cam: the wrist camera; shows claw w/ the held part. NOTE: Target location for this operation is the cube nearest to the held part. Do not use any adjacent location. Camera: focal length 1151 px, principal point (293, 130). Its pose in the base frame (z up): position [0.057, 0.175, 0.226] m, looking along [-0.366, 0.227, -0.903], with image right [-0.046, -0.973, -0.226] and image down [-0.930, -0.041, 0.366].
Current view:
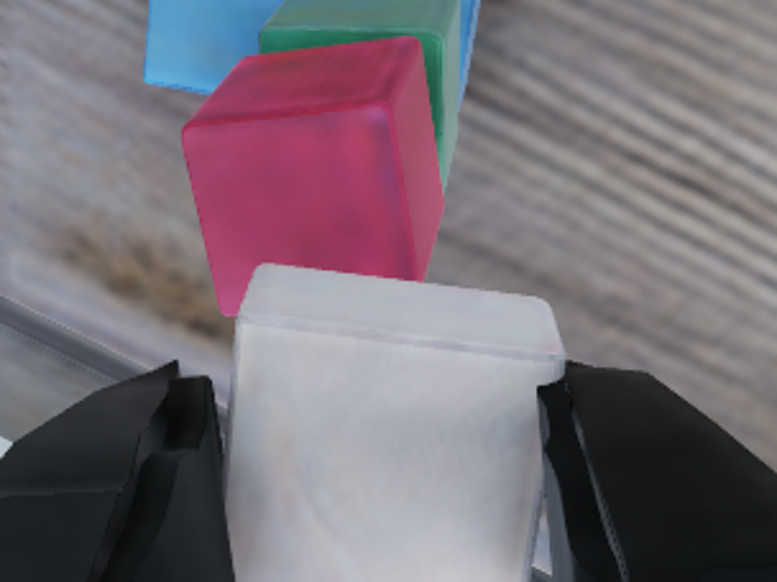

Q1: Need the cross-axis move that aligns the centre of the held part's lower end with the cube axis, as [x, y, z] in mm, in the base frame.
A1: [4.5, 17.1, 0.0]
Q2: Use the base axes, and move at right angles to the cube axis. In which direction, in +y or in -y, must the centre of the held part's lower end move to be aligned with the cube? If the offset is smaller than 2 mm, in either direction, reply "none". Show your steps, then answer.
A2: Move right ≈ -17.6 mm, along [-0.34, -0.94, 0.00]
Move away from the camera ≈ 1.7 mm, along [-0.94, 0.34, 0.00]
y: -17.6 × -0.94 + 1.7 × 0.34 = 17.1 mm
Answer: +y
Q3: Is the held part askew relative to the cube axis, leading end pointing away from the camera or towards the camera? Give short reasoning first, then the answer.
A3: If it were straight, the held part would be seen about 36° from end-on
It's seen about 26° from end-on
Its tail end leans 36 - 26 = 10° towards the camera, so its leading end points away from the camera
Answer: Away
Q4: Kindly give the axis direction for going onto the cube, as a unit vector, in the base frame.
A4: [0.00, 0.00, -1.00]
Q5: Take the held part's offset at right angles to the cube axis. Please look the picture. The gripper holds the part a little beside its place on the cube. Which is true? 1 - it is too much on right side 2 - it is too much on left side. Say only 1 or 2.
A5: 1
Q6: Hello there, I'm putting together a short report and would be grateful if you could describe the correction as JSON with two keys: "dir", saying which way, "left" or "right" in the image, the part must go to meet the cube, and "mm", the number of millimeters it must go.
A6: {"dir": "left", "mm": 17.6}
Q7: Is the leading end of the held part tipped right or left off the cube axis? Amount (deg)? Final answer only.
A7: 4° left
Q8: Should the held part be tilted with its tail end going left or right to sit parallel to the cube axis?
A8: Left
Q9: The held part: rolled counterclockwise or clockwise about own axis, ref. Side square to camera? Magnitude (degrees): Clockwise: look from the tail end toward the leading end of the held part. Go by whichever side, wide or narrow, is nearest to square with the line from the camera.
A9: 4° clockwise
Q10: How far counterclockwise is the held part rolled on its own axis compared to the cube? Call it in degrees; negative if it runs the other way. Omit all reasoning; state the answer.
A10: -15
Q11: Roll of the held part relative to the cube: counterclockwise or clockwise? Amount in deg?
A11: 15° clockwise
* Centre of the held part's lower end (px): (385, 405)
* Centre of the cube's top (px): (299, 217)
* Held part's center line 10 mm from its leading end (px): (383, 452)
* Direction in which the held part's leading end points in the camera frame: [0.10, -0.22, 0.97]
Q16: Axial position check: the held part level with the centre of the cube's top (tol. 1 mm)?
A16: No
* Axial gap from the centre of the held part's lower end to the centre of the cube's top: 34.4 mm
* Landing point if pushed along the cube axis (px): (425, 255)
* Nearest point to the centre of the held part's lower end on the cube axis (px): (228, 355)
